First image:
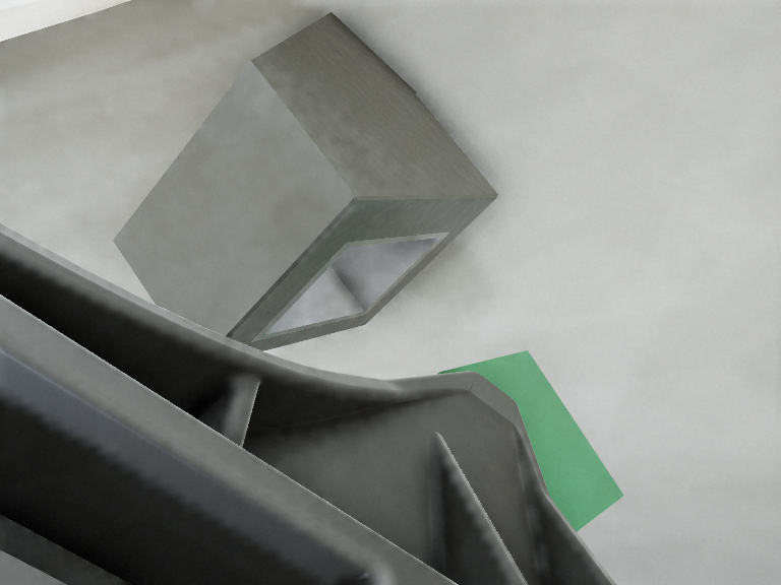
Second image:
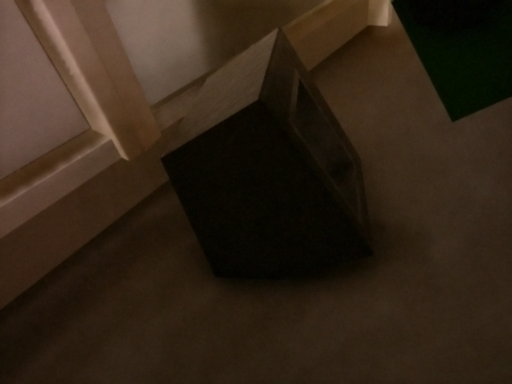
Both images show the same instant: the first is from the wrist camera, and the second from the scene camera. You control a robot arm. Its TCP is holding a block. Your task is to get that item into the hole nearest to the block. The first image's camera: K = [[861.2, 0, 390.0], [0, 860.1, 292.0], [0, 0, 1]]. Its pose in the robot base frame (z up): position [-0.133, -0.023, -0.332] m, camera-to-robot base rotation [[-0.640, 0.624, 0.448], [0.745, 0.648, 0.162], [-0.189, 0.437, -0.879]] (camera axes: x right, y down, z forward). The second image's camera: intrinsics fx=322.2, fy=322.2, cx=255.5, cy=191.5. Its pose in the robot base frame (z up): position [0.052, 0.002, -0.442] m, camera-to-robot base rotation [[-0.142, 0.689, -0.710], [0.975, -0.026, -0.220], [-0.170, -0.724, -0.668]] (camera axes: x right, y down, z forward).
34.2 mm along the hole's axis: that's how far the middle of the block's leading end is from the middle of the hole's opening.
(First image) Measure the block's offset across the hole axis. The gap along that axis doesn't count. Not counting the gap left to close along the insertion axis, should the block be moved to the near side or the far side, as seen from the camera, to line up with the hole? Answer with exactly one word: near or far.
far

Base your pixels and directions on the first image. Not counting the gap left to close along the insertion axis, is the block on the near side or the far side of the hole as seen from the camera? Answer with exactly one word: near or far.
near

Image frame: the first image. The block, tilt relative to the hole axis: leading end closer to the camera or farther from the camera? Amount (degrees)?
farther, 2°

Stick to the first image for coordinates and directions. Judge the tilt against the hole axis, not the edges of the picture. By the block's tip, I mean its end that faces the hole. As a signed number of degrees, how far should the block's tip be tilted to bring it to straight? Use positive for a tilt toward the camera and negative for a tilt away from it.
+2°

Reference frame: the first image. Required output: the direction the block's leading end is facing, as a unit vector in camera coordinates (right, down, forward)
[-0.51, -0.81, 0.29]

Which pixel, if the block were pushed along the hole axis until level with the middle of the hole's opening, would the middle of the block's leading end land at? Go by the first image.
[347, 266]

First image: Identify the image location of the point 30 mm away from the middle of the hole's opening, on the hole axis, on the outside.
[434, 386]

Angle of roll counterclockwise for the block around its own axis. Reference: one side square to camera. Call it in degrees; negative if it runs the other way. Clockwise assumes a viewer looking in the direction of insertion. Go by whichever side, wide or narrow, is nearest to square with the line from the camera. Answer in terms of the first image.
30

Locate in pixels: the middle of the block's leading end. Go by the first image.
[442, 394]

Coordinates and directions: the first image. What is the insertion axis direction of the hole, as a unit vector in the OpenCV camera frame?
[-0.58, -0.77, 0.24]

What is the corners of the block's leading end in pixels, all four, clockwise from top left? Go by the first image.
[346, 443], [440, 371], [527, 350], [444, 411]

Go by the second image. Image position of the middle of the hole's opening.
[329, 147]

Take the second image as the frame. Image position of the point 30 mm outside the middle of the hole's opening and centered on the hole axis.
[422, 105]

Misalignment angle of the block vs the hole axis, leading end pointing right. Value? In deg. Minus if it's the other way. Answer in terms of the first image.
5

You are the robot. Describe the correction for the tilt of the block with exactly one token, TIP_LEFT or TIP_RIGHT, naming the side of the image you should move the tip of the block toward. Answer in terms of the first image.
TIP_LEFT

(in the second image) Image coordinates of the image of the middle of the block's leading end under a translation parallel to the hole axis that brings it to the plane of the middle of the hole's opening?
[310, 105]

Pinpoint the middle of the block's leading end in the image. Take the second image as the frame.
[417, 48]

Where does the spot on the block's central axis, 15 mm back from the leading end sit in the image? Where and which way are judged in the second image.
[477, 12]

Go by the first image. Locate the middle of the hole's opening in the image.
[357, 283]
